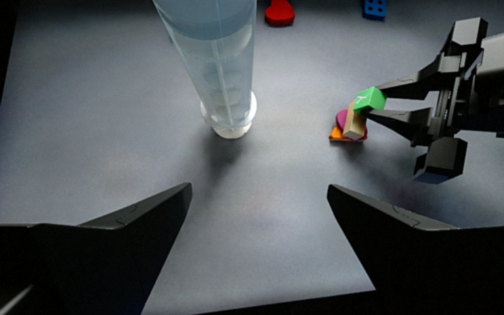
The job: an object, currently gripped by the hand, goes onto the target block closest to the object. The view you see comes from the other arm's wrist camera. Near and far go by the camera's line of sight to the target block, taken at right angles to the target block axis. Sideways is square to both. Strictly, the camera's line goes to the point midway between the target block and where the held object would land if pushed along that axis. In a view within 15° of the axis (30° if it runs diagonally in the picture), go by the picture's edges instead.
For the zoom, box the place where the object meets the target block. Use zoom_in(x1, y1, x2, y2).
zoom_in(320, 70, 420, 170)
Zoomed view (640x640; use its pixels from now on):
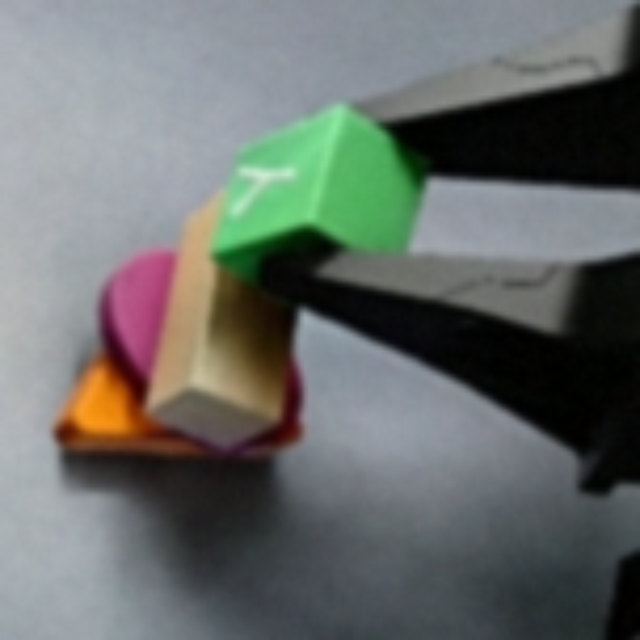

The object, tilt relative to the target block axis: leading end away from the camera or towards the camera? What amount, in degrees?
Towards, 7 degrees

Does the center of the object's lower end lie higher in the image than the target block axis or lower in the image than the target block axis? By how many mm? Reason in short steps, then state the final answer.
Leading end at x=265, y=229, target block at x=258, y=298
Gap along the axis ≈ 9.0 mm
Pushed straight on, it lands at x=241, y=247
Its miss has a component of 51.3 px up in the image
Scale that way ≈ 4.14 px/mm
Offset = 51.3 / 4.14 = 12.4 mm
=> Higher, 12.4 mm

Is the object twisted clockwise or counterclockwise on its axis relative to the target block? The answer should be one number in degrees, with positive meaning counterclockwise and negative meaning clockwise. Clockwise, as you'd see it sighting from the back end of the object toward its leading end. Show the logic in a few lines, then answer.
Across its leading end, its midline runs from x=248, y=285 to x=281, y=174
Matched to the target block, that would run from x=250, y=286 to x=280, y=173
So it's rolled about 2° clockwise
=> -2

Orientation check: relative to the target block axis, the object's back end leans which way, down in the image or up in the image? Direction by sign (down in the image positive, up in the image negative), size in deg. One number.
17

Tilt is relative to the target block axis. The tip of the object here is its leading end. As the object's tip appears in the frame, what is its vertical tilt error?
Tip tilted up
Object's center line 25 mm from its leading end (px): x=368, y=194
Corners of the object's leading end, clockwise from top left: x=238, y=147, x=323, y=200, x=291, y=310, x=204, y=259
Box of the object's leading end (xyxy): [204, 147, 323, 310]
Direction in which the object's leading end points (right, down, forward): [-0.28, 0.02, 0.96]
